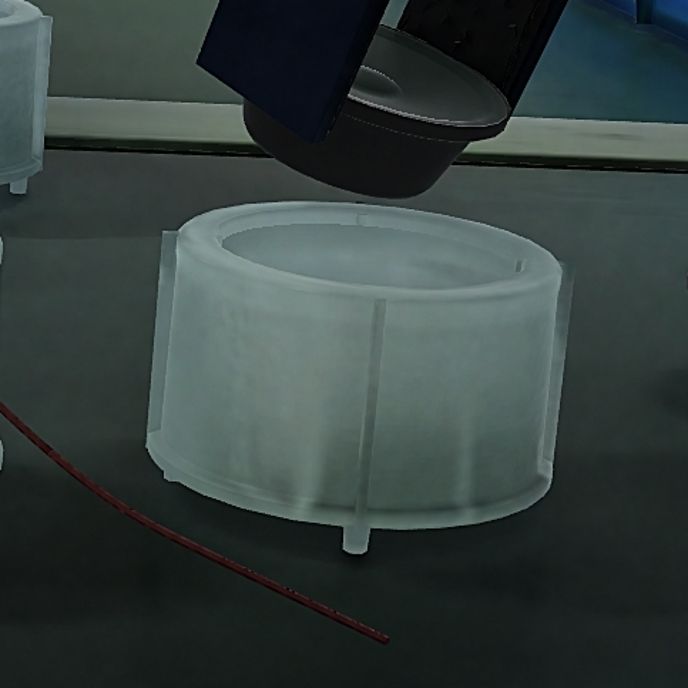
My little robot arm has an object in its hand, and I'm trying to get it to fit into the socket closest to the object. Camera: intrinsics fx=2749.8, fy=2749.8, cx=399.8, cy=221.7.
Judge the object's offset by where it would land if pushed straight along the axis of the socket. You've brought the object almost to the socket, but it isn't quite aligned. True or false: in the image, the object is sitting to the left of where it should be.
True
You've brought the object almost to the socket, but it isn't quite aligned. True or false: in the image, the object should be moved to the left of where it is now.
False
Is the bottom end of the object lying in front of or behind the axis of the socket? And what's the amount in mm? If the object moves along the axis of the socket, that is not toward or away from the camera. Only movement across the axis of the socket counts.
behind, 35.2 mm
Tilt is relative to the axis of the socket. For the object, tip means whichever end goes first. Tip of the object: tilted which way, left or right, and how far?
14.6° to the left
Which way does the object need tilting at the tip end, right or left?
Right
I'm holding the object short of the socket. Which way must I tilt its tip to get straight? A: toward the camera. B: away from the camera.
A
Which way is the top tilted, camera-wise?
Toward the camera.
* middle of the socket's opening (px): (370, 246)
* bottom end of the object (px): (333, 161)
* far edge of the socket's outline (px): (372, 212)
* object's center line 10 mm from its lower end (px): (352, 110)
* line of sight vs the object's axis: 71.9°
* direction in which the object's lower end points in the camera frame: [-0.34, 0.88, 0.32]
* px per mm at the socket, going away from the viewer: 1.4
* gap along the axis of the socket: 6.0 mm
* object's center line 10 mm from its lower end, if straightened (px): (338, 105)
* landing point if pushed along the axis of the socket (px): (330, 195)
